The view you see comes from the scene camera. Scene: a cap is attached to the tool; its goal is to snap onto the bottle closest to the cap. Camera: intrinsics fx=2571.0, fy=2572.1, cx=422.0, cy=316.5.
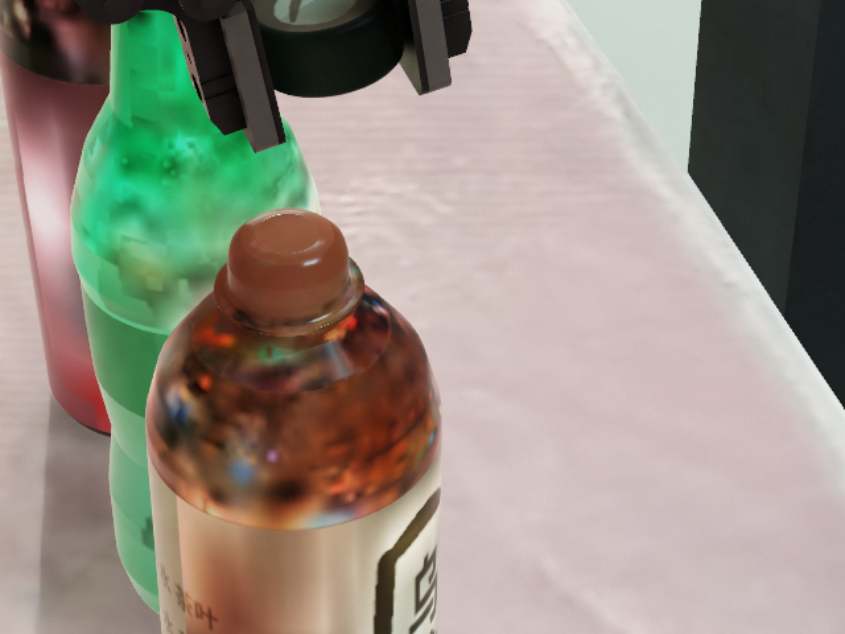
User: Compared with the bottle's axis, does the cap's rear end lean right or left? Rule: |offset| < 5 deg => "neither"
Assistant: Left
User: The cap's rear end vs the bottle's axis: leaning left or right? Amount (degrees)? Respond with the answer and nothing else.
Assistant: Left, 10 deg
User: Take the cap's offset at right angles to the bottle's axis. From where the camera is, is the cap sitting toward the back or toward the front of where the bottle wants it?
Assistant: back
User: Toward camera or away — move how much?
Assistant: 10.3 mm toward the camera.
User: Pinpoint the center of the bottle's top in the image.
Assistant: (287, 233)
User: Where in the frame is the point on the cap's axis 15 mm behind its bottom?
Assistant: (318, 1)
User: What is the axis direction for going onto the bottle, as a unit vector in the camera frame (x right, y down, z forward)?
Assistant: [0.00, 0.77, 0.64]
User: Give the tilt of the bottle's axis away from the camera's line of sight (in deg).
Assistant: 52 deg
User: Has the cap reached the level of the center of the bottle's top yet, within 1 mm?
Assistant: No
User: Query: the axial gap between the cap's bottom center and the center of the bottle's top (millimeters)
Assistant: 36.4 mm
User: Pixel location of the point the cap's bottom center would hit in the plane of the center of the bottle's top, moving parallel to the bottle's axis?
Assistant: (335, 202)
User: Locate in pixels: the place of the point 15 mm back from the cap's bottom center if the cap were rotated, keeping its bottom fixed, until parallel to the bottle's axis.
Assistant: (330, 1)
